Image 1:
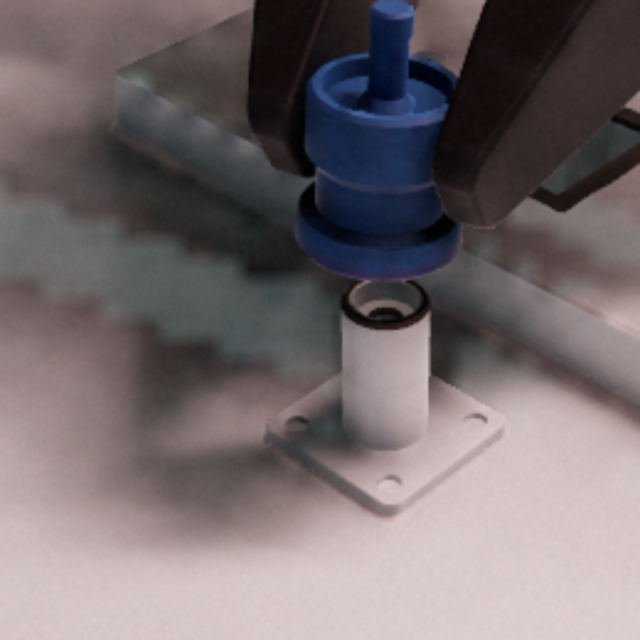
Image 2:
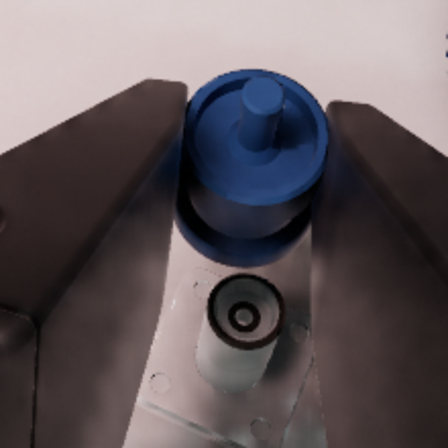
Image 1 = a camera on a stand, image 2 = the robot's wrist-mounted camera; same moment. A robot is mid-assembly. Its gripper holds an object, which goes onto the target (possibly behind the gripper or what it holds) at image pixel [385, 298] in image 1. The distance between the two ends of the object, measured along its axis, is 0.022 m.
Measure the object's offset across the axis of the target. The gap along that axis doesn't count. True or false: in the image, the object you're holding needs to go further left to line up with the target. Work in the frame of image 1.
False
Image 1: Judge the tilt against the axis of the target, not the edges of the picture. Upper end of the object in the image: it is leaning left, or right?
right
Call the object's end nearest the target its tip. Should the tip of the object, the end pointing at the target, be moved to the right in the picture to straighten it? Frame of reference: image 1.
Yes
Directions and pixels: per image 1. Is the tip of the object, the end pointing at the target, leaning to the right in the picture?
No
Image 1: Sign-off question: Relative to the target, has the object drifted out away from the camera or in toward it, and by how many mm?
In toward the camera, 7.0 mm
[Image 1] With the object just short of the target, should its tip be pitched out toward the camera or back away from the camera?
Back away from the camera
